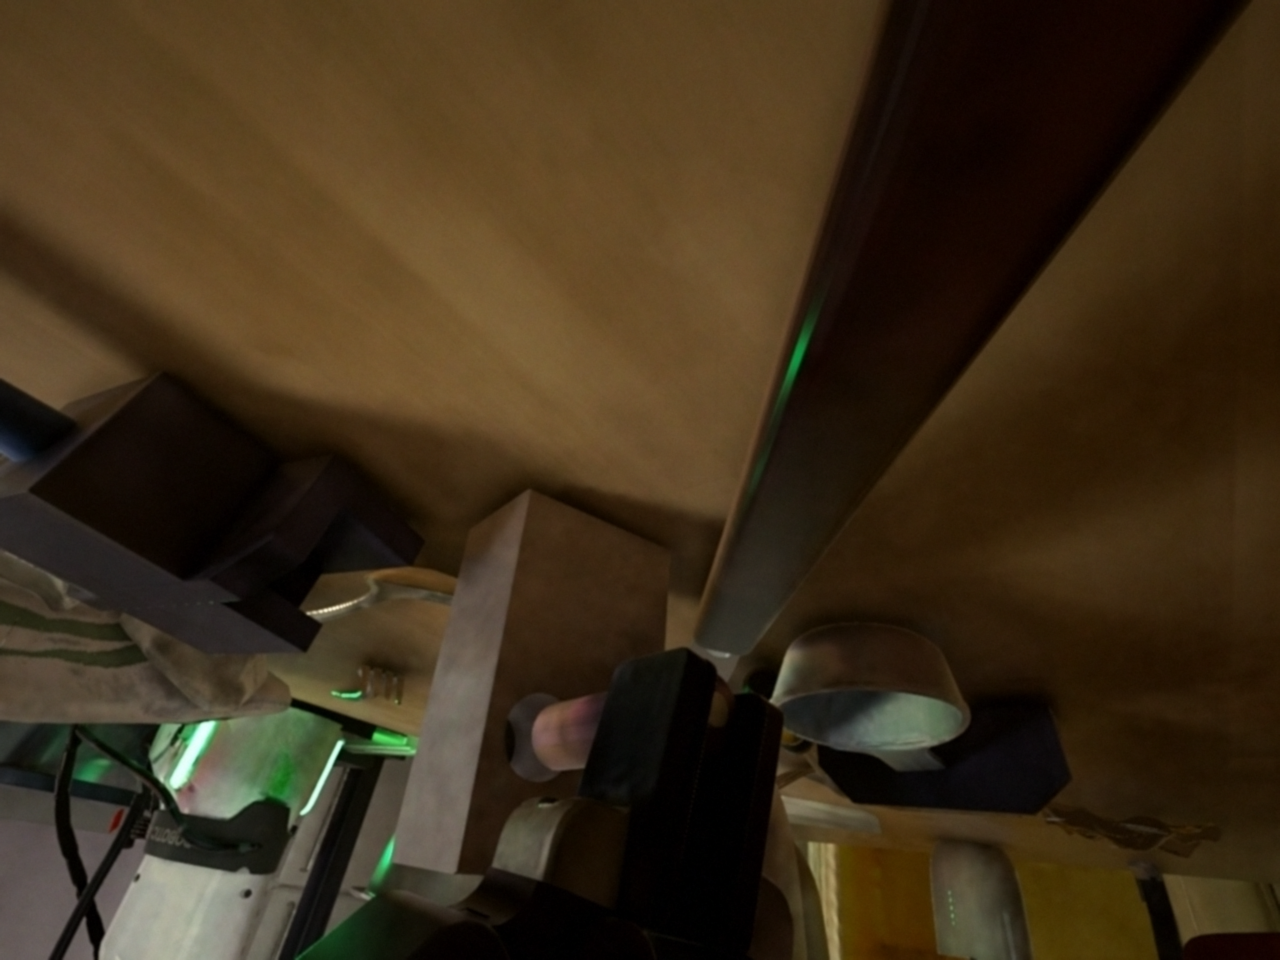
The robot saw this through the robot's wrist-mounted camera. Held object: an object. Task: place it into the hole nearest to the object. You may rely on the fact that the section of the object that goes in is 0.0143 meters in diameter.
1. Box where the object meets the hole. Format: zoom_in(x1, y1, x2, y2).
zoom_in(470, 650, 650, 830)
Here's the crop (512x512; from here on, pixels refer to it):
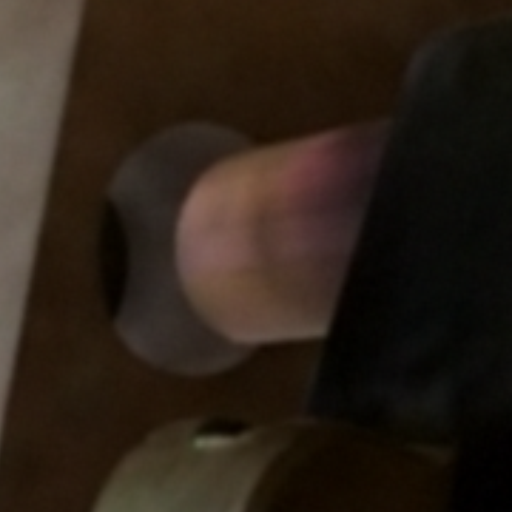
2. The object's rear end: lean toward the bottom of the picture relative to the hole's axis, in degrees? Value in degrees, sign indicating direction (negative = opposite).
-1
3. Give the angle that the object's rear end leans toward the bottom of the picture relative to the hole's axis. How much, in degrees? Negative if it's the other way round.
-1
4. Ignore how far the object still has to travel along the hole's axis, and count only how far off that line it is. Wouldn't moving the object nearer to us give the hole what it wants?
No
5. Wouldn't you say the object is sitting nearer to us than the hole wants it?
Yes
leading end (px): [248, 245]
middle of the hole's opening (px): [199, 245]
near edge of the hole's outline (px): [94, 259]
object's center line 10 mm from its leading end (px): [319, 233]
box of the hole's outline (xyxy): [94, 123, 297, 375]
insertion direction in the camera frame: [-0.64, 0.36, 0.68]
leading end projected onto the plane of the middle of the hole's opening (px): [177, 255]
